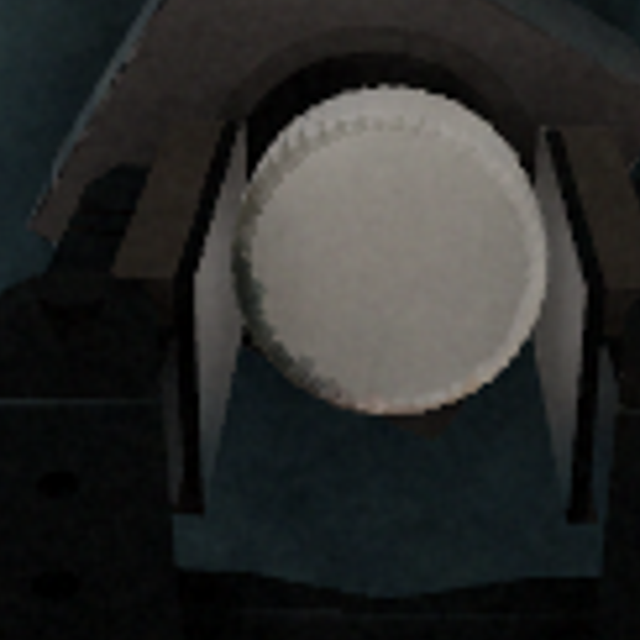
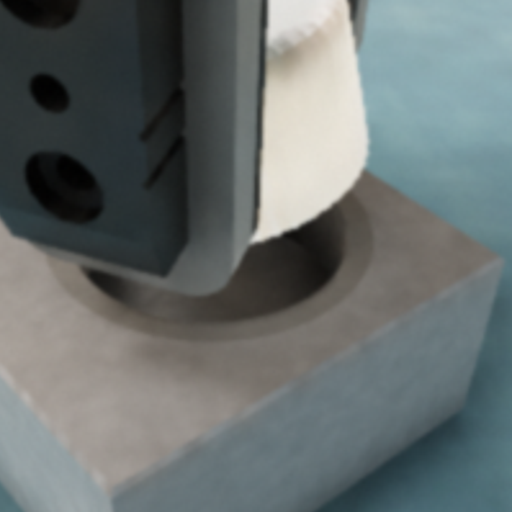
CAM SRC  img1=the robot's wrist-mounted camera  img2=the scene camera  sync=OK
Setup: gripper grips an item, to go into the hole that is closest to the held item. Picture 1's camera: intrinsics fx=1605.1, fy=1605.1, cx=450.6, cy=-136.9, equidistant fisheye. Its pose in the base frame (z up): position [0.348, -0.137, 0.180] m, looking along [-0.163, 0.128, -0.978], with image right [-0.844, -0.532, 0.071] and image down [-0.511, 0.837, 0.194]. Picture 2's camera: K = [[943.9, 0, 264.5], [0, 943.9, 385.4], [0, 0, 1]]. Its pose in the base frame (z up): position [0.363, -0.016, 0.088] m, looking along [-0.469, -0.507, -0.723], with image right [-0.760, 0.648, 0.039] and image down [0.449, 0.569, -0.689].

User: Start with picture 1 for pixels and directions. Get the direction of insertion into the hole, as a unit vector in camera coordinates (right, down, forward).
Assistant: [-0.07, -0.19, 0.98]
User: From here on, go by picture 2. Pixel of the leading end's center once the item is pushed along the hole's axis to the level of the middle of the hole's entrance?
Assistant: (227, 223)
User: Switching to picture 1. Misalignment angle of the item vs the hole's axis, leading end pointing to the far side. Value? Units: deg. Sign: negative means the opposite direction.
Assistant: 13.3
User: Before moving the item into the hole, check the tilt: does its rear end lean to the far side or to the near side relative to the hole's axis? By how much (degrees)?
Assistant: near side, 13.3°
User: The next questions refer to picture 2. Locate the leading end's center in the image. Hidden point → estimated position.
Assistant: (228, 168)
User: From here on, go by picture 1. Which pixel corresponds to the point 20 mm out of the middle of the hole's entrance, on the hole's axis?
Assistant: (378, 272)
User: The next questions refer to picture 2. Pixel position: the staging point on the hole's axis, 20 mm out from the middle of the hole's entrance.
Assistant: (209, 58)
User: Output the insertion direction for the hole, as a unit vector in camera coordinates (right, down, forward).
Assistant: [-0.04, 0.69, 0.72]
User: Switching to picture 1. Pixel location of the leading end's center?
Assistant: (389, 231)
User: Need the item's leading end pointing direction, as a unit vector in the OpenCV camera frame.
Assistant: [-0.04, 0.03, 1.00]
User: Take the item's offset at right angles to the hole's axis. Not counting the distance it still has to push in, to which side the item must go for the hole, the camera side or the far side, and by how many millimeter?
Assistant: To the camera side, 1.6 mm.
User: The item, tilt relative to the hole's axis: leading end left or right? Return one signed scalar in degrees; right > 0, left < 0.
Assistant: 1.2
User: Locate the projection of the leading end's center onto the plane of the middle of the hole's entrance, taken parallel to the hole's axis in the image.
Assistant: (387, 203)
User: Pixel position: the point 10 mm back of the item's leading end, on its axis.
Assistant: (389, 251)
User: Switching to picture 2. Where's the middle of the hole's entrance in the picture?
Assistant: (210, 228)
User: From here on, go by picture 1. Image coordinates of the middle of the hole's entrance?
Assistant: (372, 190)
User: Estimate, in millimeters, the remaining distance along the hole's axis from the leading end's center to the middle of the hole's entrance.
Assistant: 7.2 mm
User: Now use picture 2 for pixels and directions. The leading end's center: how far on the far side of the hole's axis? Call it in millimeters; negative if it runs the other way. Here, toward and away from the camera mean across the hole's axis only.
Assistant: 0.9
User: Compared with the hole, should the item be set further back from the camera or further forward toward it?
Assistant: Further forward
